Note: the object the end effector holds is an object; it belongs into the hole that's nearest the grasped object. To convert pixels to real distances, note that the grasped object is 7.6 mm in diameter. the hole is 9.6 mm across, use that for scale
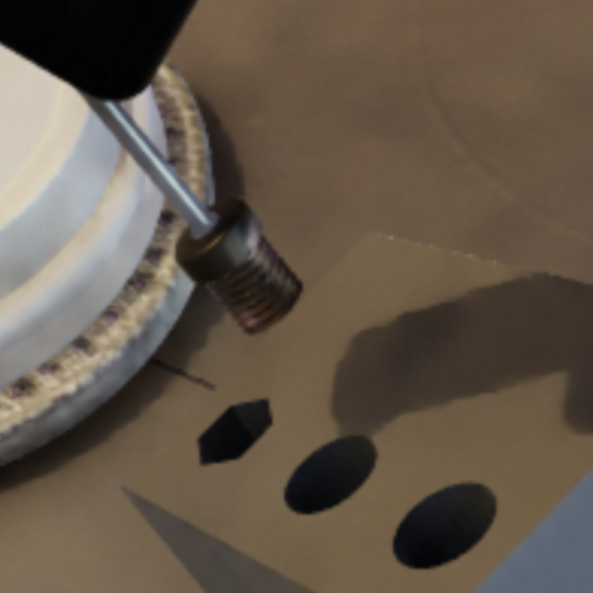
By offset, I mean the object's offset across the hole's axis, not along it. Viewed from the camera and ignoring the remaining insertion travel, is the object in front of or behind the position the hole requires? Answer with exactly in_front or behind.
behind

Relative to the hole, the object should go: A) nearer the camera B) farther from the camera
A

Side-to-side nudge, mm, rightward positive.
-4.3 mm

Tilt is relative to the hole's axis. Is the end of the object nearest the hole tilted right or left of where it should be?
right

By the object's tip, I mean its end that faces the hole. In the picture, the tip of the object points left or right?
right

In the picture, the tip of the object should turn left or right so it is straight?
left

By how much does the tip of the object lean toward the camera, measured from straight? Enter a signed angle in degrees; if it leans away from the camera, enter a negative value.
4°

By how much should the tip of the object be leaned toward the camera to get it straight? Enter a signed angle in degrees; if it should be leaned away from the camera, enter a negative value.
-4°

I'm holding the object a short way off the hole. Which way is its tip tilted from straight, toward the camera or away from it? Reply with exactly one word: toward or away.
toward
